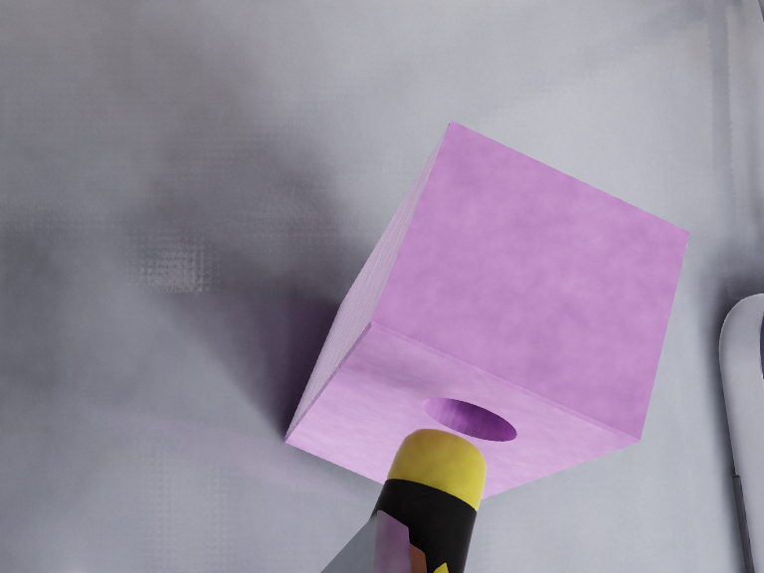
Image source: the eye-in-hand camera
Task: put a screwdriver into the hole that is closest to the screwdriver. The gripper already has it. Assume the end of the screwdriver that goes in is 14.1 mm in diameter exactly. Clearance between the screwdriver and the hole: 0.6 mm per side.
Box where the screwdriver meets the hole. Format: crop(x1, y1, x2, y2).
crop(330, 273, 630, 573)
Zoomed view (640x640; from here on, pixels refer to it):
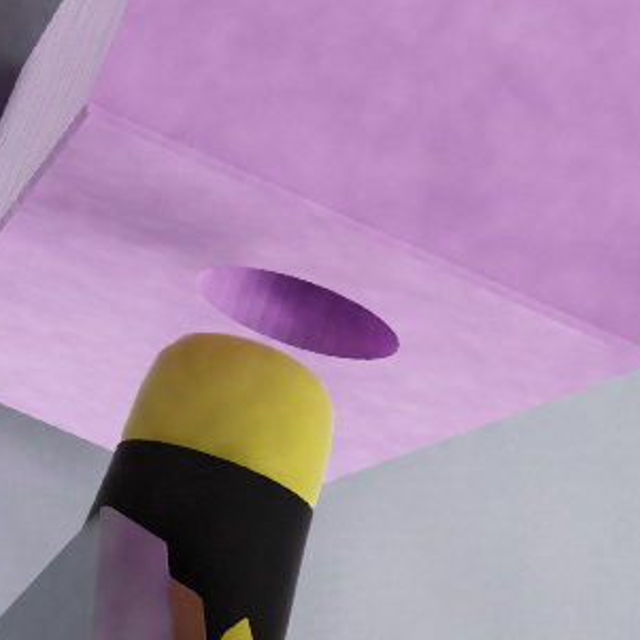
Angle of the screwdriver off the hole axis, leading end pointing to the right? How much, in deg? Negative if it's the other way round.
-1
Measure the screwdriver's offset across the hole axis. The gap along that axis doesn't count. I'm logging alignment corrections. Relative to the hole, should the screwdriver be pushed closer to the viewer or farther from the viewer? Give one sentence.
It should be pushed farther from the viewer.
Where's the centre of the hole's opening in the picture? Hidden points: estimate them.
[296, 314]
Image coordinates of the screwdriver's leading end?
[256, 351]
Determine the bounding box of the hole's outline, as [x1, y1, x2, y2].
[196, 266, 399, 359]
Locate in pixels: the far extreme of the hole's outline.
[285, 344]
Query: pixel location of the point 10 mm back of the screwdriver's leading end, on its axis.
[210, 491]
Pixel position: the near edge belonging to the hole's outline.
[307, 281]
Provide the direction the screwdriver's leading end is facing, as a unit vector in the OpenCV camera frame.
[0.33, -0.85, 0.41]
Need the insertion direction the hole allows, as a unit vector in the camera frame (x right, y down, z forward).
[0.34, -0.85, 0.41]
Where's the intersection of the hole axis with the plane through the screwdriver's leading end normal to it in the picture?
[271, 388]
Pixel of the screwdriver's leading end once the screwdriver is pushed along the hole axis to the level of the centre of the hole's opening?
[282, 274]
